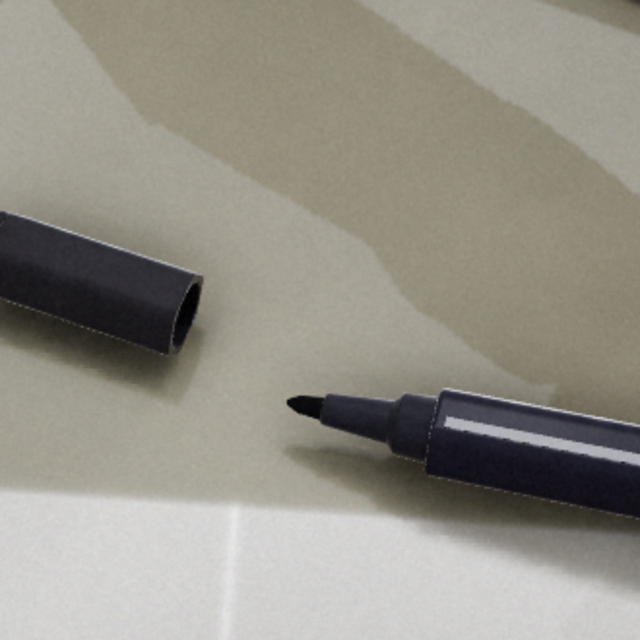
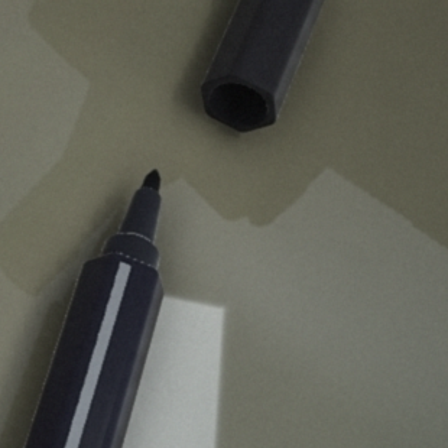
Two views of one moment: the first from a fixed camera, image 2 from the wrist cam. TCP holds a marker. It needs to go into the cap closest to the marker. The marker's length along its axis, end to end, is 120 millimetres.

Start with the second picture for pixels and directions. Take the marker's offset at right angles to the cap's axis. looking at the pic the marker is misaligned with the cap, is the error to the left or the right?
to the left
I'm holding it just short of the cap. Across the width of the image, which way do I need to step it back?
To the right.
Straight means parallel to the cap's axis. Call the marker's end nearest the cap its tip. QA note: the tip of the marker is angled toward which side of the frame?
Left
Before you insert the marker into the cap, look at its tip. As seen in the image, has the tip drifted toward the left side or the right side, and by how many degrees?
The left side, 6 degrees
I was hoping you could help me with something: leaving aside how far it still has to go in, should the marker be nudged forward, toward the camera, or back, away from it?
back
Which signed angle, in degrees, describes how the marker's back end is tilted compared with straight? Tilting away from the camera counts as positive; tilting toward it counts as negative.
-5°
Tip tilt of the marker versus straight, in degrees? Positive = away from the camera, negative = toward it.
+5°
